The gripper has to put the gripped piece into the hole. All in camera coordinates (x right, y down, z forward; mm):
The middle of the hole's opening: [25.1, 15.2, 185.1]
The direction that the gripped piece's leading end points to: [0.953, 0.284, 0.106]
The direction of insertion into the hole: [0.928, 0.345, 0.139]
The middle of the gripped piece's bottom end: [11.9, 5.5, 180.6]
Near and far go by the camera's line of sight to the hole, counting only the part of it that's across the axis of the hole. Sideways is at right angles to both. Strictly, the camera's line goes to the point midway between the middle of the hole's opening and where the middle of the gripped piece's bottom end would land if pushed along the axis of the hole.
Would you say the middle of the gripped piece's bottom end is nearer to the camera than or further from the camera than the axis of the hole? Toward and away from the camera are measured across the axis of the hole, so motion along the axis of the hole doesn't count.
nearer
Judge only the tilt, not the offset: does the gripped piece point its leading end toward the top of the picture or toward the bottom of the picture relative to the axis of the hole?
up
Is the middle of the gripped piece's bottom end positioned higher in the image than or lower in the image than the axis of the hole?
higher
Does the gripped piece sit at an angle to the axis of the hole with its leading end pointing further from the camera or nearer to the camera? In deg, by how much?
nearer, 2°
